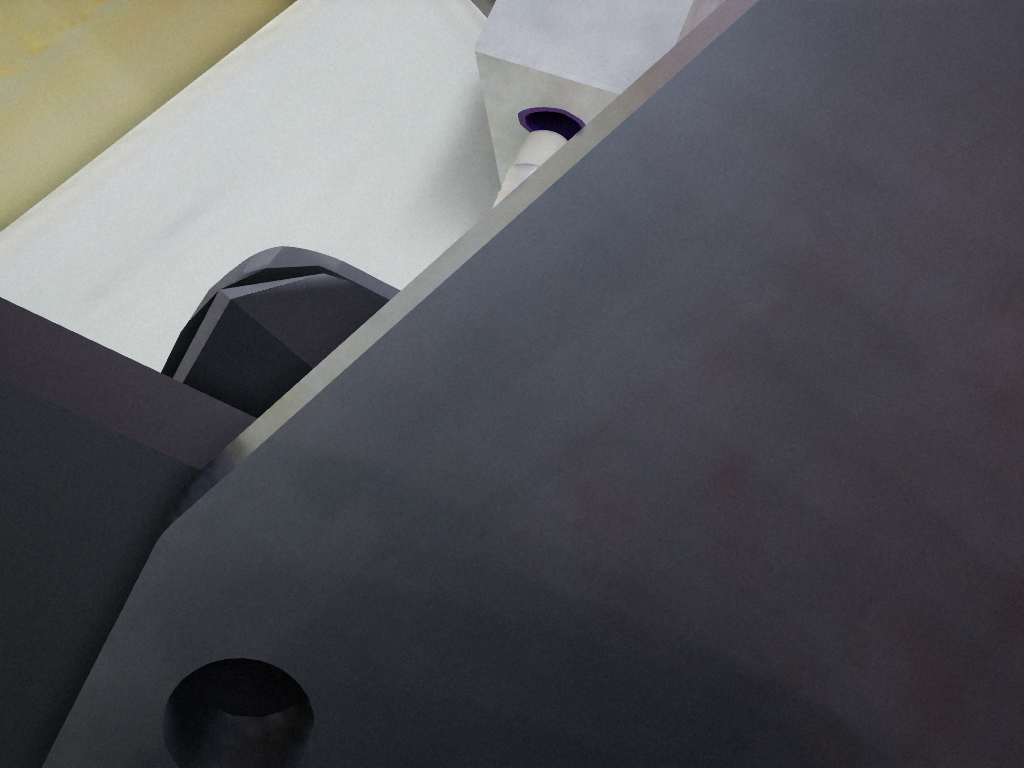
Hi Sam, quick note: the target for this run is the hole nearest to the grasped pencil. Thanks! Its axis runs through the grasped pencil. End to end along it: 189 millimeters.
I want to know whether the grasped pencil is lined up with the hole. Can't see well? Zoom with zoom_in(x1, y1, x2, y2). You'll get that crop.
zoom_in(480, 70, 600, 190)
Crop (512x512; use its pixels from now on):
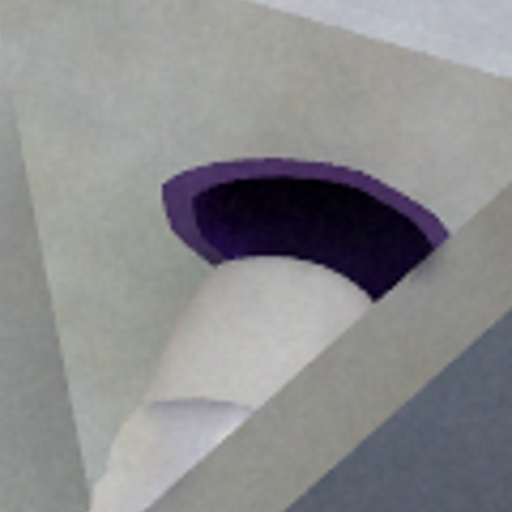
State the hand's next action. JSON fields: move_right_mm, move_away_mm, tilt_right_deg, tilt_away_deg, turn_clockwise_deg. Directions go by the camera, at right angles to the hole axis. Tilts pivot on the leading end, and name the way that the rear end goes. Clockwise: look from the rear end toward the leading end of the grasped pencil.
{"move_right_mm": 0.0, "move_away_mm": -2.6, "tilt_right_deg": 0, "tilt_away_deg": 2, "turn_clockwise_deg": 0}
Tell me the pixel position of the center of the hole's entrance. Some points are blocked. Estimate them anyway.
[328, 254]
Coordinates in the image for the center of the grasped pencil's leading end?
[305, 305]
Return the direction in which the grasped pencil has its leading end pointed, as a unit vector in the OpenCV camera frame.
[0.37, -0.88, 0.29]
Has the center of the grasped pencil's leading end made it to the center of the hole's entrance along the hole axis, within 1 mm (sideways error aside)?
Yes
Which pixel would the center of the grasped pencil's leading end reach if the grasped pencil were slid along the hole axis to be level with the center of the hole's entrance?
[312, 290]
